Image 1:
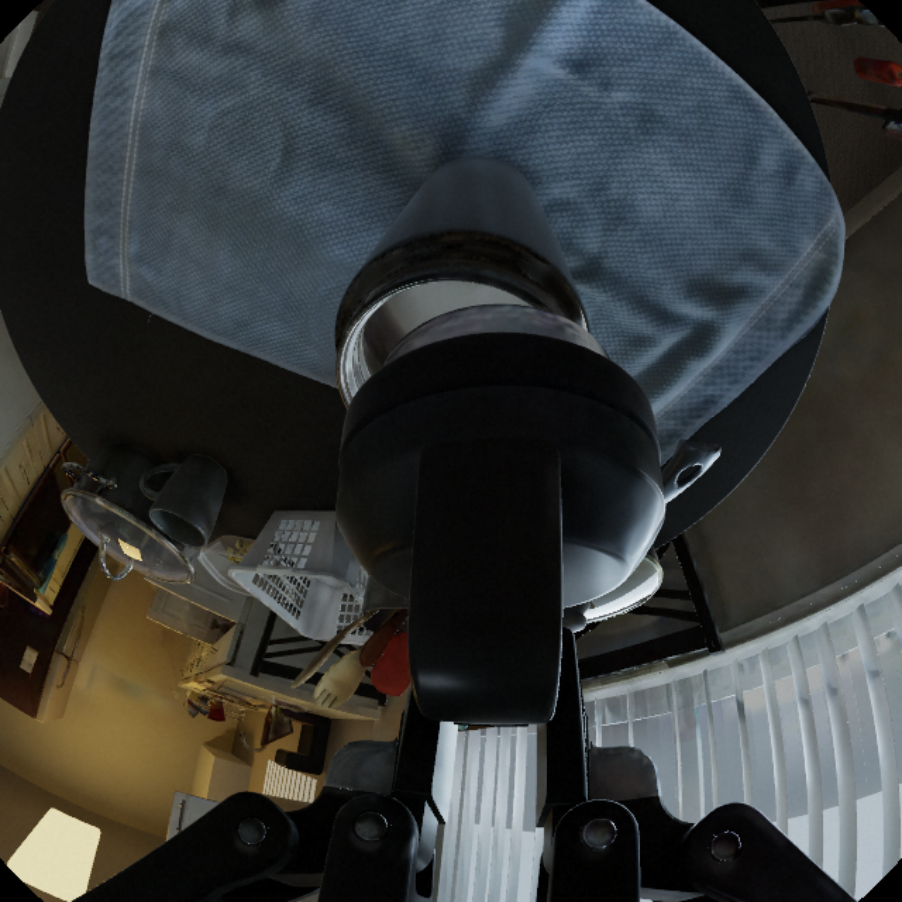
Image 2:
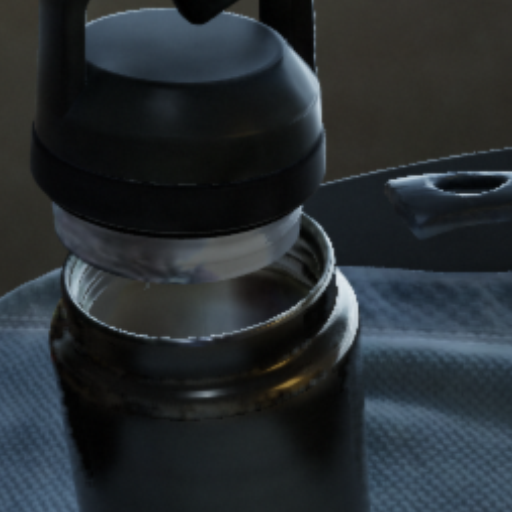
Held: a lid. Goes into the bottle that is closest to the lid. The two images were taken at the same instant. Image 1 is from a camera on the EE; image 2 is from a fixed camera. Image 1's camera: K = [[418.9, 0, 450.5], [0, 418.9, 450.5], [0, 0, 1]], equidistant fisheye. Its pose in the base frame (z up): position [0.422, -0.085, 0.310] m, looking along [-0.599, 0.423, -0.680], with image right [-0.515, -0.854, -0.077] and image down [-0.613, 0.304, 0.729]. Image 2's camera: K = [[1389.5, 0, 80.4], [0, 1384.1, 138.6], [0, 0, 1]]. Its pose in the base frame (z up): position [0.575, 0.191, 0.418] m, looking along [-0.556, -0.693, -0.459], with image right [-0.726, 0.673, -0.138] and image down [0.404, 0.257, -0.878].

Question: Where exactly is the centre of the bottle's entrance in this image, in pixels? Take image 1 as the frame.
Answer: (456, 391)
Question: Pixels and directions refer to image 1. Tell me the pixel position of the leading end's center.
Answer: (498, 403)
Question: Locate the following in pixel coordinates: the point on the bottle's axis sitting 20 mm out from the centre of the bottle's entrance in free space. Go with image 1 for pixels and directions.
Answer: (451, 439)
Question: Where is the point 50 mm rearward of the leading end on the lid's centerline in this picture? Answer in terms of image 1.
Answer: (499, 574)
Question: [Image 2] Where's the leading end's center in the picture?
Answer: (176, 220)
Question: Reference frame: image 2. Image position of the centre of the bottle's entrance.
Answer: (195, 259)
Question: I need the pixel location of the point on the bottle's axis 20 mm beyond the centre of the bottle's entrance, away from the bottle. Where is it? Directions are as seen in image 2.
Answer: (188, 196)
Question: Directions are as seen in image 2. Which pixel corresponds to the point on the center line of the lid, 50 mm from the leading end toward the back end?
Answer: (177, 51)
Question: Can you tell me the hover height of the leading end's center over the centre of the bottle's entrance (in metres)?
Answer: 0.0060 m
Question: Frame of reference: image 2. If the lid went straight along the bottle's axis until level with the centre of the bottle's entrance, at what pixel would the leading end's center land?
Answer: (178, 238)
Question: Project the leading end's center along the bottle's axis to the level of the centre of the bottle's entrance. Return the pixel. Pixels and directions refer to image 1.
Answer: (498, 390)
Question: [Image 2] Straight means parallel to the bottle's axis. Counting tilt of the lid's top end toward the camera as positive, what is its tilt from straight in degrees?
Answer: -2.4°
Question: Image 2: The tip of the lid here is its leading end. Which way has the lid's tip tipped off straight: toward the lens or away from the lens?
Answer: Toward the lens, by 2.4°.
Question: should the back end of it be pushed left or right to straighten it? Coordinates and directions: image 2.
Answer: left
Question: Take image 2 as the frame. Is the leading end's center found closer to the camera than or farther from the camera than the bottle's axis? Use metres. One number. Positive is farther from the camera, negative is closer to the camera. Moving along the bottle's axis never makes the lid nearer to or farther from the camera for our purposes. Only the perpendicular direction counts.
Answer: 0.0117
